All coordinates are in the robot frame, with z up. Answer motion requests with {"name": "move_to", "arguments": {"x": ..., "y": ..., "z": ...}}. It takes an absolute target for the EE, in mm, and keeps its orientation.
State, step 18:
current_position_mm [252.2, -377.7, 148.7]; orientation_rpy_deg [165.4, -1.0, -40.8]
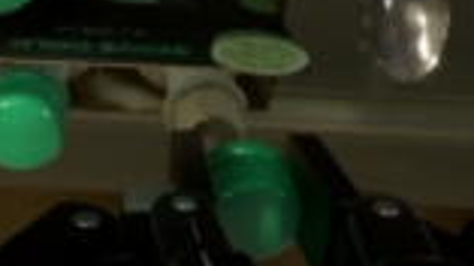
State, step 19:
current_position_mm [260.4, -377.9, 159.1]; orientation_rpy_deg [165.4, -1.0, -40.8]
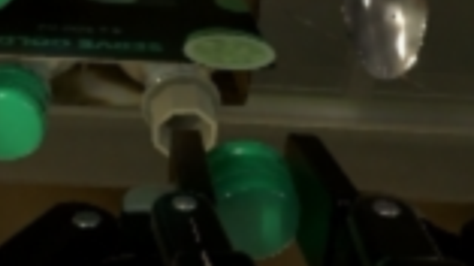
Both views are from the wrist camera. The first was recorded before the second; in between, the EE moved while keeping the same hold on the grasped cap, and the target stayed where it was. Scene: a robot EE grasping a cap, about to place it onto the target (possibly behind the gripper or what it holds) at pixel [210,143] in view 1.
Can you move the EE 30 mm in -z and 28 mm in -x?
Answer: {"name": "move_to", "arguments": {"x": 232.4, "y": -377.9, "z": 129.1}}
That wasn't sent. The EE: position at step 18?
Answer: [252.2, -377.7, 148.7]
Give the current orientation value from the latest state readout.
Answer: [165.4, -1.0, -40.8]
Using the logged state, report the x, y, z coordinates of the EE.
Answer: [260.4, -377.9, 159.1]
